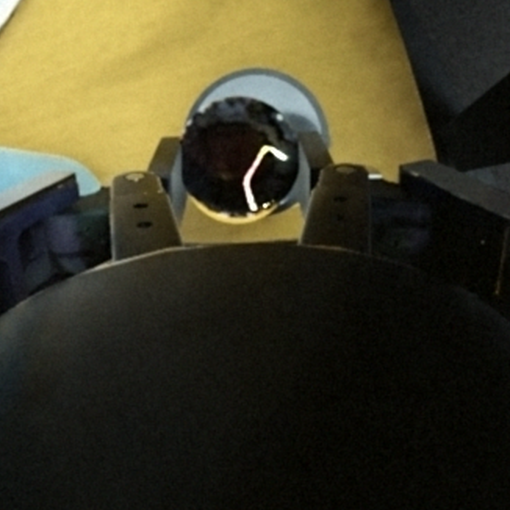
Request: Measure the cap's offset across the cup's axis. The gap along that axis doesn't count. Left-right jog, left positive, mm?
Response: -3 mm
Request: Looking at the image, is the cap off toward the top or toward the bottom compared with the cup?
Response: It's off toward the bottom of the image.
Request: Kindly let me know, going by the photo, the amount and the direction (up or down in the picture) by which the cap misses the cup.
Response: Down, 12 mm
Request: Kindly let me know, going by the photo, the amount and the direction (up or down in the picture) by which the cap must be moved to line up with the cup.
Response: Up, 12 mm
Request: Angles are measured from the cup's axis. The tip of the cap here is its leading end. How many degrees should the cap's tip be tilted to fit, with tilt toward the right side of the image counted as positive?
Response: 14°
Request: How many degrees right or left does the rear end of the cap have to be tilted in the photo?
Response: 14° left.
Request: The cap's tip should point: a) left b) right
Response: b
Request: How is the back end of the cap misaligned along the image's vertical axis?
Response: Tilted up
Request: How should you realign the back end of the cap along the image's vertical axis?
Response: Tilt it down
